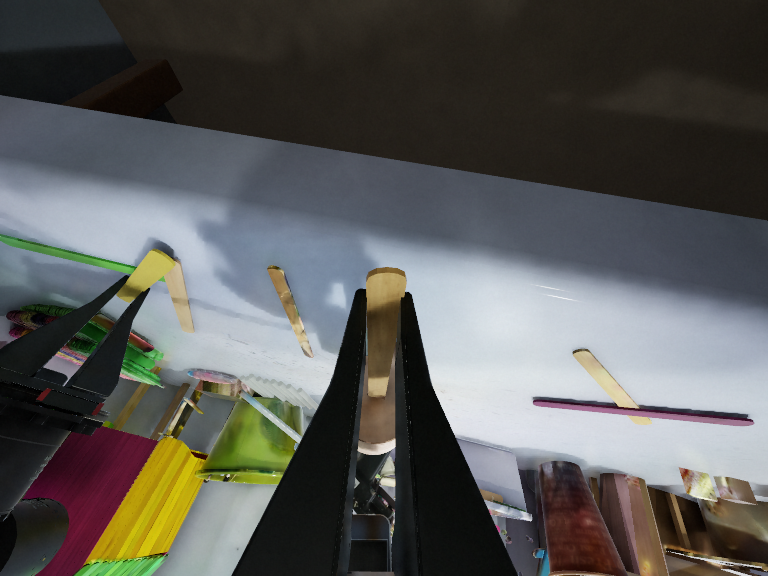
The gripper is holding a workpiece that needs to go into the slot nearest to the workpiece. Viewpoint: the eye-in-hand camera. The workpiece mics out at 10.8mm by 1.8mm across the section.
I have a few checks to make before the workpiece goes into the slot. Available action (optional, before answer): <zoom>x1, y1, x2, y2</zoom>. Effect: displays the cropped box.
<zoom>310, 330, 410, 430</zoom>
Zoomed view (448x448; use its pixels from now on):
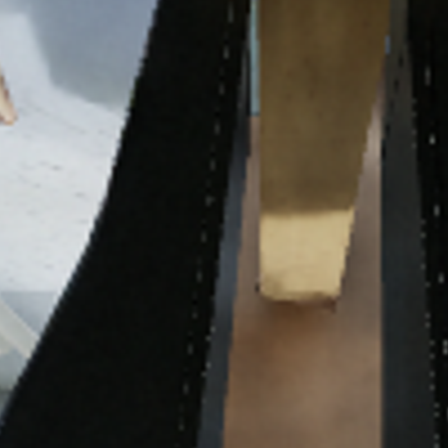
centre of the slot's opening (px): x=297, y=292
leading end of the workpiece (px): x=299, y=293
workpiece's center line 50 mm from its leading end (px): x=308, y=191
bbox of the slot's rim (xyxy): [255, 272, 338, 311]
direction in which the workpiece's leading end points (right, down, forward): [-0.04, 0.53, 0.84]
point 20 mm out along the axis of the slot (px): x=301, y=250
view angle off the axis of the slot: 15 degrees
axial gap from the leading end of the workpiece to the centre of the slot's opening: 1 mm
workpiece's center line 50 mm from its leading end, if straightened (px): x=313, y=172
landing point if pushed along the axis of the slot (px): x=299, y=294

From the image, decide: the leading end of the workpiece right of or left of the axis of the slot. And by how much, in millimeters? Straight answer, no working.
0 mm

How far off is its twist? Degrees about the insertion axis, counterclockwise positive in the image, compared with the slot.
+15

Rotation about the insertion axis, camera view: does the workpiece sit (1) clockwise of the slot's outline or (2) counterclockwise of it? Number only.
2

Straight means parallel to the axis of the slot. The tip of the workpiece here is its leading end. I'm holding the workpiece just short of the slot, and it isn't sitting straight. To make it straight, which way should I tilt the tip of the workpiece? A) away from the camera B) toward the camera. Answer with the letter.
B

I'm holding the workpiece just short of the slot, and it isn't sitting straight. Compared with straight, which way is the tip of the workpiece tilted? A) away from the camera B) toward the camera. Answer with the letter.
A
